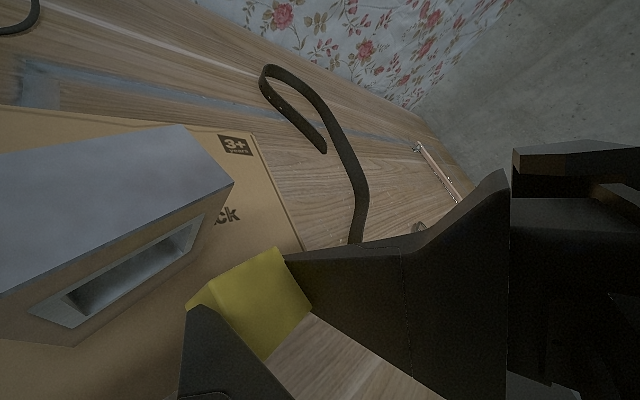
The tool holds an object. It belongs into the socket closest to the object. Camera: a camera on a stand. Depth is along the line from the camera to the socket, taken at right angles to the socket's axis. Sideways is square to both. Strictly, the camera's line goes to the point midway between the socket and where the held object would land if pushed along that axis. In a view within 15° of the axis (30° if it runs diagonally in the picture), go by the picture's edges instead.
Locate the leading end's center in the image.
(231, 273)

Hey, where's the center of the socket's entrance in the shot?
(141, 268)

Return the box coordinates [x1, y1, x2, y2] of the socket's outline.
[58, 222, 193, 316]

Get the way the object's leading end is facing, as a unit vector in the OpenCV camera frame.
[-0.55, -0.82, 0.16]

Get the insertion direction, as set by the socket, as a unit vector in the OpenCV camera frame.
[-0.68, -0.73, -0.01]

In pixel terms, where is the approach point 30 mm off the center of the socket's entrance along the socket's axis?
(212, 344)

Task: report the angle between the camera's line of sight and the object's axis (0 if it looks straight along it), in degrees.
85 degrees

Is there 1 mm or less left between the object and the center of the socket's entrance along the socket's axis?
No

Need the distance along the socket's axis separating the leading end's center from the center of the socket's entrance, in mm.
18.3 mm

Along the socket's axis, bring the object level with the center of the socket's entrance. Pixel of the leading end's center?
(196, 234)

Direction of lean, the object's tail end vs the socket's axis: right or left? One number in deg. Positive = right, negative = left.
-13

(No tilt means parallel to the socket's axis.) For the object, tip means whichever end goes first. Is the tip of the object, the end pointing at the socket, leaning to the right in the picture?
Yes

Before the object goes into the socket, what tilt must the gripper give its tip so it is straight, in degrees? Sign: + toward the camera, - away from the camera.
+3°

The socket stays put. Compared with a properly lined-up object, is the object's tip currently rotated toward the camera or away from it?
The tip is rotated 3° away from the camera.

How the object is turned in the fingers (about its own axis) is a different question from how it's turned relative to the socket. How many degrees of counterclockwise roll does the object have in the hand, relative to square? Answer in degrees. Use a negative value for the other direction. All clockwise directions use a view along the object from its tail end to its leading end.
-8

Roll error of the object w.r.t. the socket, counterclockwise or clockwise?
Clockwise

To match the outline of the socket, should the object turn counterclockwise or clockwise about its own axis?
Counterclockwise

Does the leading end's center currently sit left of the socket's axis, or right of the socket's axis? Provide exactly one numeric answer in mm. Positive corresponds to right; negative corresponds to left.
+16.2

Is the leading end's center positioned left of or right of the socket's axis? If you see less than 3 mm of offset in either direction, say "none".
Right

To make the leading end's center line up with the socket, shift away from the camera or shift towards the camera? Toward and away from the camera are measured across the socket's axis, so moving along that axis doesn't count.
Towards

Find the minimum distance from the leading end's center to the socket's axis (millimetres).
16.7 mm
